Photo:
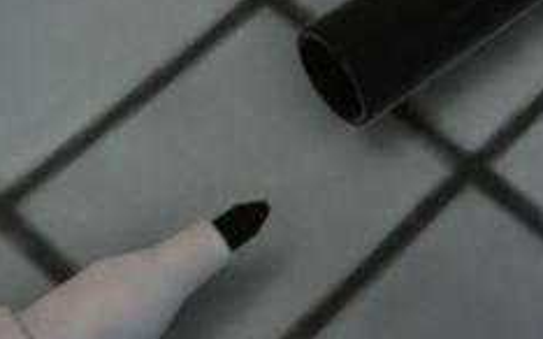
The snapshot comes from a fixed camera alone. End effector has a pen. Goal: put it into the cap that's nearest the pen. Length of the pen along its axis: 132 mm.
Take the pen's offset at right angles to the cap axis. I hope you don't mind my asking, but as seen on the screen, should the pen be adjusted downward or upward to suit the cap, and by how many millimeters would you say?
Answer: Upward, 9 mm
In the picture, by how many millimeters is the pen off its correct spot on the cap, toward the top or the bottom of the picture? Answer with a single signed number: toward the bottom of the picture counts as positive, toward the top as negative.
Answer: +9 mm
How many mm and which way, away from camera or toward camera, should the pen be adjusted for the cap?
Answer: 5 mm away from the camera.
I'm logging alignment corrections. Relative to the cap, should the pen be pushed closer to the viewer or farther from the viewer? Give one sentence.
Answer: It should be pushed farther from the viewer.
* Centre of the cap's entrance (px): (330, 79)
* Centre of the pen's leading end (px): (266, 205)
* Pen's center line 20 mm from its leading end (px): (127, 301)
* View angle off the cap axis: 69 degrees
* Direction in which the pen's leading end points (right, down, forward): [0.80, -0.54, 0.25]
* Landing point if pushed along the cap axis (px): (381, 127)
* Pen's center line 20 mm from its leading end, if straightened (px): (126, 300)
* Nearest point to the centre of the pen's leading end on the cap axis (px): (218, 152)
